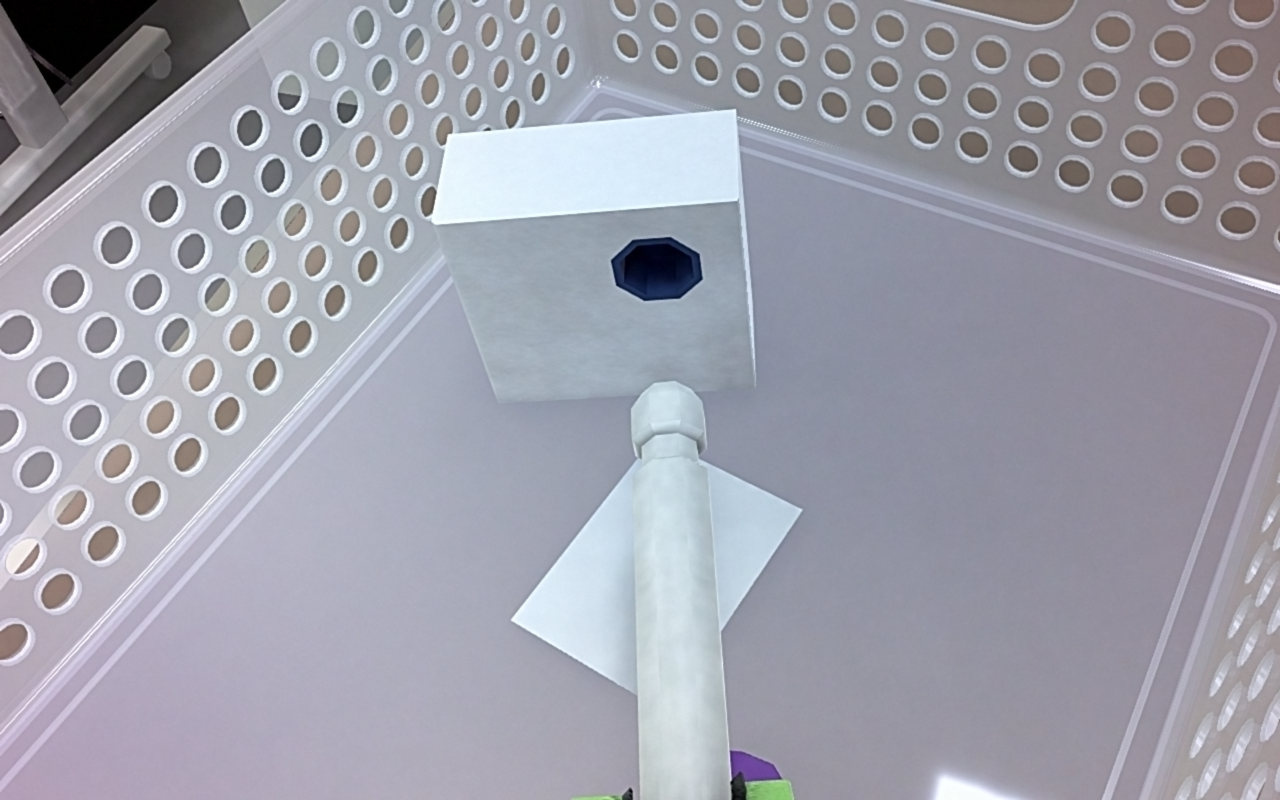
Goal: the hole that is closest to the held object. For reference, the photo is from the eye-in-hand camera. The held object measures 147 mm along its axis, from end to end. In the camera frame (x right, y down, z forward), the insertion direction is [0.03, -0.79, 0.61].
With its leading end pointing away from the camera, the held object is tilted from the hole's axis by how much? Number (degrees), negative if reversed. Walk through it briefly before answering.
If it were straight, the held object would be seen about 52° from end-on
It's seen about 50° from end-on
Its tail end leans 52 - 50 = 2° toward the camera, so its leading end points away from the camera
=> +2

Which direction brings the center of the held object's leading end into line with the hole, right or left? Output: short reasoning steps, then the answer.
Leading end at (667, 396), hole at (657, 269)
Gap along the axis ≈ 34.7 mm
Pushed straight in, it lands at (669, 251)
Its miss has a component of 12.3 px right
Scale that way ≈ 5.26 px/mm
Offset = 12.3 / 5.26 = 2.3 mm
=> Left

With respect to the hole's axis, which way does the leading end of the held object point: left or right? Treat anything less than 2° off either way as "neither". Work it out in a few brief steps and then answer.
Leading end at (667, 396)
50 mm back along its center line: (680, 662)
If it were straight, that would be at (662, 667)
The difference has a component of 17.5 px right
At about 6.91 px/mm, that's 17.5 / 6.91 = 2.5 mm
Its tail end leans asin(2.5 / 50) = 3° that way, so its leading end points left
=> Left

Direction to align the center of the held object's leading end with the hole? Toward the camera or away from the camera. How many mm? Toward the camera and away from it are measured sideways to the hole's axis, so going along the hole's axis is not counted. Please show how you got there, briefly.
Leading end at (667, 396), hole at (657, 269)
Gap along the axis ≈ 34.7 mm
Pushed straight in, it lands at (669, 251)
Its miss has a component of 18.9 px toward the camera
Scale that way ≈ 3.7 px/mm
Offset = 18.9 / 3.7 = 5.1 mm
=> 5.1 mm away

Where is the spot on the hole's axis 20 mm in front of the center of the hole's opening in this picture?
(655, 349)

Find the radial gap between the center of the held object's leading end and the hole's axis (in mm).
5.6
